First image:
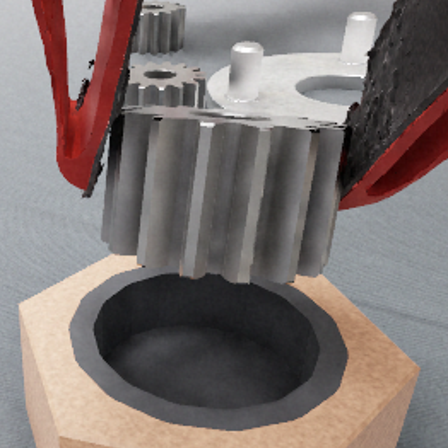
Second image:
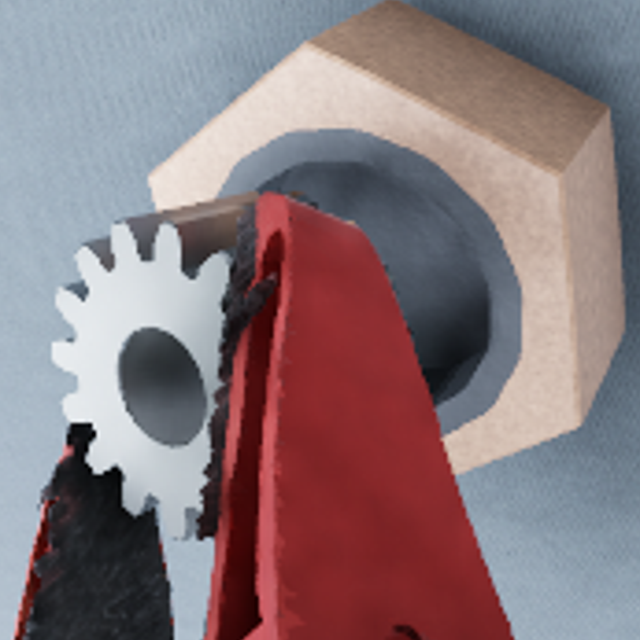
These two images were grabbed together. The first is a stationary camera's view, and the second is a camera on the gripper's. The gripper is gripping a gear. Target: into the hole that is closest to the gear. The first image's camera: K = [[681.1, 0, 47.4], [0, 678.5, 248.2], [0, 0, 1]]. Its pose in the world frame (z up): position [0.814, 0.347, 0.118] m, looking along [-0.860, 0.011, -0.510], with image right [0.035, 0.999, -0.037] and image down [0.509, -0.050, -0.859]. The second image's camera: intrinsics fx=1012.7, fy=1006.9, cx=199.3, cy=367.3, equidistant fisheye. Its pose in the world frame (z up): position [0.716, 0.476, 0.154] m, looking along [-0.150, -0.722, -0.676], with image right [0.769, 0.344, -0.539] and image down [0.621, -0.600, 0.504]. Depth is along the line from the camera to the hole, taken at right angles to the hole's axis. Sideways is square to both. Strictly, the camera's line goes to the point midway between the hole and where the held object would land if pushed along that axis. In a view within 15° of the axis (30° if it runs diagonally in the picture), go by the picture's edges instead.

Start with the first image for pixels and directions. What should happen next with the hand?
Tilt the gear's tail end 16 degrees to the near side, pivoting on its leading end. Shift the gear 2.7 mm to the near side. Then push it straight in.
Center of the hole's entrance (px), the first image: (203, 331)
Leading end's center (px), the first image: (210, 249)
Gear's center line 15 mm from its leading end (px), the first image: (220, 173)
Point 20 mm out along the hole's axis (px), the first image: (211, 247)
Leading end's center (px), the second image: (287, 337)
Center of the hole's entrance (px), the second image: (354, 295)
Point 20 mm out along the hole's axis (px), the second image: (293, 359)
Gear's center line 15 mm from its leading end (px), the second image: (216, 365)
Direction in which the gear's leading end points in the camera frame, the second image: [0.67, -0.26, 0.69]
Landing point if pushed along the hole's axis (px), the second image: (342, 282)
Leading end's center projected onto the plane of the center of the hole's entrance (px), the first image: (203, 323)
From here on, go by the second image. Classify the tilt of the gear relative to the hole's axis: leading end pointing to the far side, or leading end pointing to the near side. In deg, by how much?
Far side, 4 degrees
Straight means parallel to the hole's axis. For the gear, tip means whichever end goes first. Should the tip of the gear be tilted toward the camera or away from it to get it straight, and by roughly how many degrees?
Toward the camera, 4°
